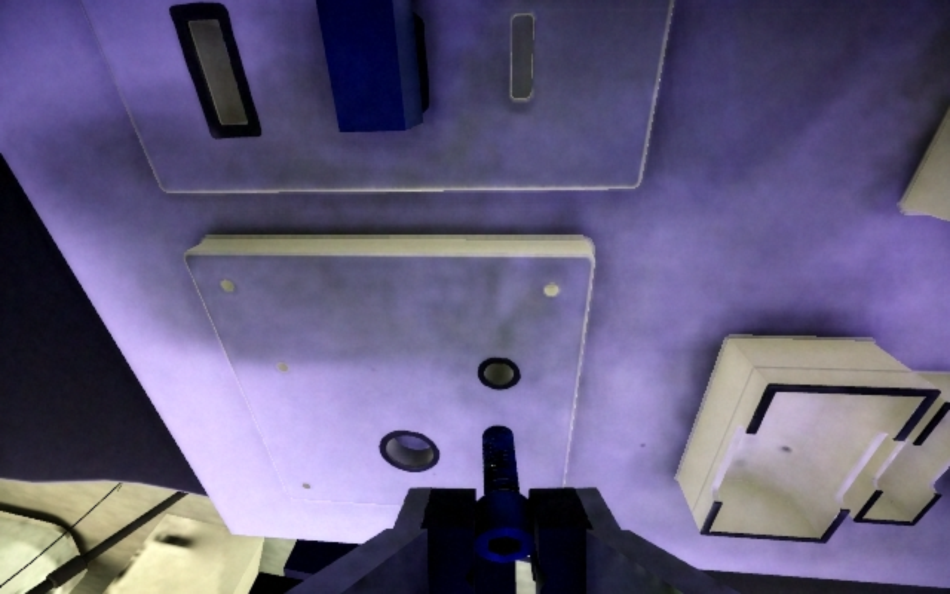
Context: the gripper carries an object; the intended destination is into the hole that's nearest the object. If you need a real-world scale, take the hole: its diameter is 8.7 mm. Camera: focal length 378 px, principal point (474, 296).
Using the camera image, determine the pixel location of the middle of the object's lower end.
(497, 434)
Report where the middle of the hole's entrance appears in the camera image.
(498, 374)
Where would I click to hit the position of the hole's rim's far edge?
(498, 385)
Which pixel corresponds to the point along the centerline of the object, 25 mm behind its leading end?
(503, 530)
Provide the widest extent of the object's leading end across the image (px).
31 px
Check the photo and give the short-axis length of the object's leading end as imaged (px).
21 px
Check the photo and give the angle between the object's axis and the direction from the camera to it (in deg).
49 deg
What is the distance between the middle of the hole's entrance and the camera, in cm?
11.7 cm
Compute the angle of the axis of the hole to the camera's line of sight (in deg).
41 deg
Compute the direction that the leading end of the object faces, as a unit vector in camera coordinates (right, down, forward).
[0.00, -0.49, 0.87]
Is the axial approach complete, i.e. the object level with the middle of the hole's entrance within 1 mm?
No
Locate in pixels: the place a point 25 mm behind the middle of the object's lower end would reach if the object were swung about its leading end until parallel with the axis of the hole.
(493, 530)
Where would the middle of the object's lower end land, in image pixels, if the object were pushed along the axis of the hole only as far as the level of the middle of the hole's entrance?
(499, 387)
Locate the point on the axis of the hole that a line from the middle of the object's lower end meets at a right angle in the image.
(496, 420)
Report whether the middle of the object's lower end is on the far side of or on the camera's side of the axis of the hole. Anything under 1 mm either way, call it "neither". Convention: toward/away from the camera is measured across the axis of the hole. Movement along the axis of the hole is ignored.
Far side
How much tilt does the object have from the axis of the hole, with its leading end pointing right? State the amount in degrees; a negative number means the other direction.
-5
